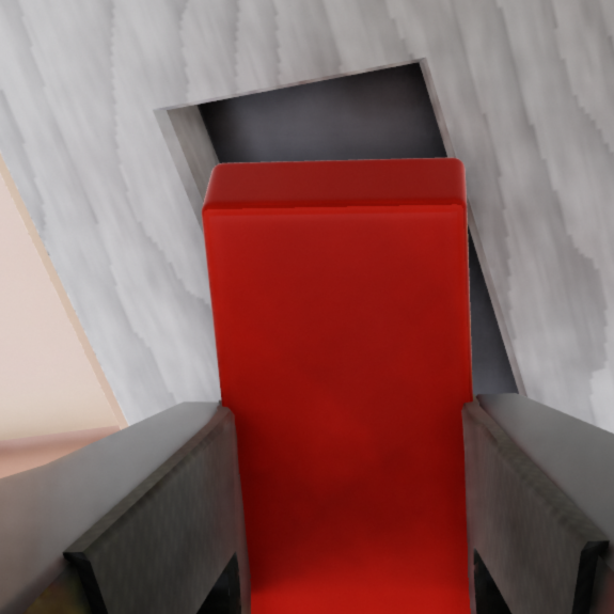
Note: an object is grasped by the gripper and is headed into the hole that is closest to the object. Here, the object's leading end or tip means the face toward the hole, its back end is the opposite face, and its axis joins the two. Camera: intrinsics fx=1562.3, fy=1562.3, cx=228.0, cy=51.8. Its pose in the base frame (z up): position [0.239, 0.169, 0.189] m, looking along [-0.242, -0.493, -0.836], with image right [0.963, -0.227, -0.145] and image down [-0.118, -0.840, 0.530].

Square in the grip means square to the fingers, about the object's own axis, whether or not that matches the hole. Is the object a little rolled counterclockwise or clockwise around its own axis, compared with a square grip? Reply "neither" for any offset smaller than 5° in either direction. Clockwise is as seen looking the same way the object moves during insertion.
neither
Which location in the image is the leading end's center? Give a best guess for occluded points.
[352, 393]
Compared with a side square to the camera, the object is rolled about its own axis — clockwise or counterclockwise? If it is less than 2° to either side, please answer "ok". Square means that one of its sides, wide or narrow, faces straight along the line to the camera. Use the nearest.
Counterclockwise
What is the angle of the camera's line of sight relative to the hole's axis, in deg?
41°
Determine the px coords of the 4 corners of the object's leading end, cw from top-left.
[211, 159], [464, 152], [478, 601], [257, 598]
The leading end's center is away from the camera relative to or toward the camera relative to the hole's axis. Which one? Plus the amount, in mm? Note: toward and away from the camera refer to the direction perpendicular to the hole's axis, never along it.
Toward, 0.2 mm
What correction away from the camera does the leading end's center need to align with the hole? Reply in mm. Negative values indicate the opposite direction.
0.2
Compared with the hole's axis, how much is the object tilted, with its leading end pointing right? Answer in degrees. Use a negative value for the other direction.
-1
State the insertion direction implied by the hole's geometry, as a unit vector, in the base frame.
[0.00, 0.00, -1.00]
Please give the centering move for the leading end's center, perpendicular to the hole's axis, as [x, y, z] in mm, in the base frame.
[0.1, -0.2, 0.0]
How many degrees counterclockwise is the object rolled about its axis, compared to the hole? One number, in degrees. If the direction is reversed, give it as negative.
-12
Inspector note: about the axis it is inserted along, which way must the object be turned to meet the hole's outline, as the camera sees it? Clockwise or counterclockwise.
counterclockwise
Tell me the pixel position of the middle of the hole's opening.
[363, 305]
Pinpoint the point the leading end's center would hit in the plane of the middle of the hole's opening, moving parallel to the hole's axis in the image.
[362, 303]
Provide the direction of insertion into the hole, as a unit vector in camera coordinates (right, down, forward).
[0.15, -0.53, 0.84]
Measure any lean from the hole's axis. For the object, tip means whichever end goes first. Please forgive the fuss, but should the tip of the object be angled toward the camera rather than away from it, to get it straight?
Yes
